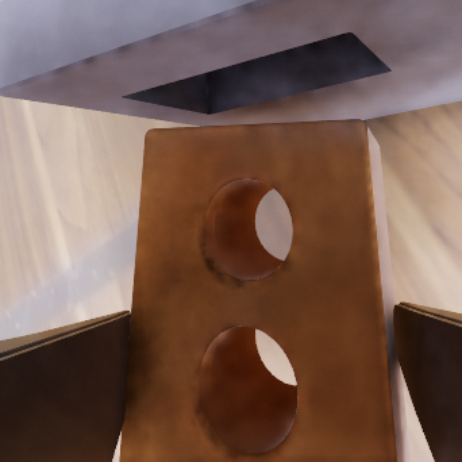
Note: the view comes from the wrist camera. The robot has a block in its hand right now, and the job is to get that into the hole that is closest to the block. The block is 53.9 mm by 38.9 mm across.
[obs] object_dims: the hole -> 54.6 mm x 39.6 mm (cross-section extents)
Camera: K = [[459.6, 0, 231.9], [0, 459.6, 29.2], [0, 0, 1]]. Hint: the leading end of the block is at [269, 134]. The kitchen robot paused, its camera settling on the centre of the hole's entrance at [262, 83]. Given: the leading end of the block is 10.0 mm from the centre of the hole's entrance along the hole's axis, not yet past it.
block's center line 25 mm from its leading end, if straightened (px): [284, 236]
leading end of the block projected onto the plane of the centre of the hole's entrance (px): [263, 98]
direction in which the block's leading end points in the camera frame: [0.01, -0.94, 0.35]
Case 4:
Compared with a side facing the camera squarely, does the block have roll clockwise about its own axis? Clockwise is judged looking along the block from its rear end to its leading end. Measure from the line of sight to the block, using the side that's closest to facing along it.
no
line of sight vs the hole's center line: 76°
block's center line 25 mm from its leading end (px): [270, 236]
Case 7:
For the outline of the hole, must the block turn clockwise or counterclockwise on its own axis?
counterclockwise
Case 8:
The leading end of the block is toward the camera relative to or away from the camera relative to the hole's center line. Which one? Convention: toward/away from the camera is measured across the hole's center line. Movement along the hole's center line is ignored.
away
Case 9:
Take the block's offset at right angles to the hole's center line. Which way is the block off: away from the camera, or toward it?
away
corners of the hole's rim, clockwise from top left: [119, 97], [351, 31], [392, 71], [209, 114]
